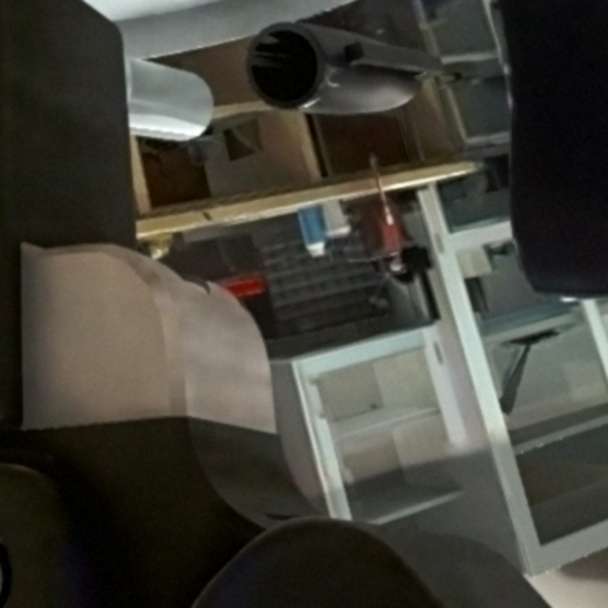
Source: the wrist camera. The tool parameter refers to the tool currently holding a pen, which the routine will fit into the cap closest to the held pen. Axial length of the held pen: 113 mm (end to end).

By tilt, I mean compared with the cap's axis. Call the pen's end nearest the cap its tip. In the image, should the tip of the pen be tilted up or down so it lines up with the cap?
up
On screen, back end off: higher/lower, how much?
Higher, 4°
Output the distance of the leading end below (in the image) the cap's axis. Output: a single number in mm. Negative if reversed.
6.6
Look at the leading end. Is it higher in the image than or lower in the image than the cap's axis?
Lower
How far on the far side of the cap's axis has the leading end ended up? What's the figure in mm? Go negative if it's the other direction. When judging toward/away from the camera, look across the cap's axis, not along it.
4.3
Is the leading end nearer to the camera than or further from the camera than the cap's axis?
Further
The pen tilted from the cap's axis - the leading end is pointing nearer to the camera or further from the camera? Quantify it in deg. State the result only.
Further, 6°
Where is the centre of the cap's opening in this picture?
[283, 65]
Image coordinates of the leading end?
[181, 105]
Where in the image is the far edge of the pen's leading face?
[150, 102]
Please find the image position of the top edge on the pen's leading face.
[185, 71]
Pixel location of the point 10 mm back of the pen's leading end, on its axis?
[148, 99]
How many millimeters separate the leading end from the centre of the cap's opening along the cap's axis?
20.7 mm
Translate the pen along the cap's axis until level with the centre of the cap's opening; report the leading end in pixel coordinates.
[254, 109]
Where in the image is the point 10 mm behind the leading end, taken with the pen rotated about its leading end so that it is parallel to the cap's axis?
[140, 103]
